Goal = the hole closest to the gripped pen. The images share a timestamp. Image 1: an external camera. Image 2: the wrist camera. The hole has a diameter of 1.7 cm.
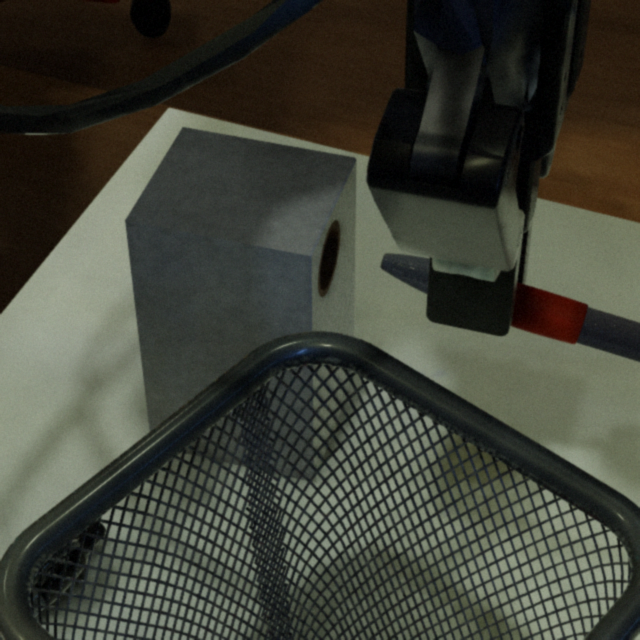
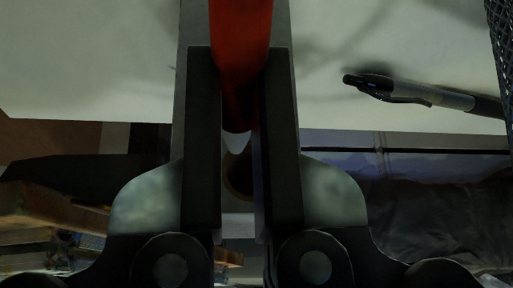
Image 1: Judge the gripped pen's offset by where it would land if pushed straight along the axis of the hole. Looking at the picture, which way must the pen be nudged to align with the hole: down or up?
Down
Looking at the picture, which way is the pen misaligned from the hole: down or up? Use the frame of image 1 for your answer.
Up
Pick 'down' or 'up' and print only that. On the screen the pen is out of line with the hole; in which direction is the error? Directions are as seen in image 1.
up
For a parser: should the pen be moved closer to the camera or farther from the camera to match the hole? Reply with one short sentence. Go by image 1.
It should be moved closer to the camera.
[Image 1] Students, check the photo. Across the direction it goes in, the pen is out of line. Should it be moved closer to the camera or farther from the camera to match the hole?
Closer
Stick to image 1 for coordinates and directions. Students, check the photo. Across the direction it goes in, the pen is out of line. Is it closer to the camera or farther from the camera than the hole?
Farther
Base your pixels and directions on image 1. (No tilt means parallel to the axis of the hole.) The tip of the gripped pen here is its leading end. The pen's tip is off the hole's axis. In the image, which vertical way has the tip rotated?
Up
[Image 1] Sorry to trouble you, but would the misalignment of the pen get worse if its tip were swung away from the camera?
No
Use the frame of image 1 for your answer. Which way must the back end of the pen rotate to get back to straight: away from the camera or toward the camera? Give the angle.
Toward the camera, 6°
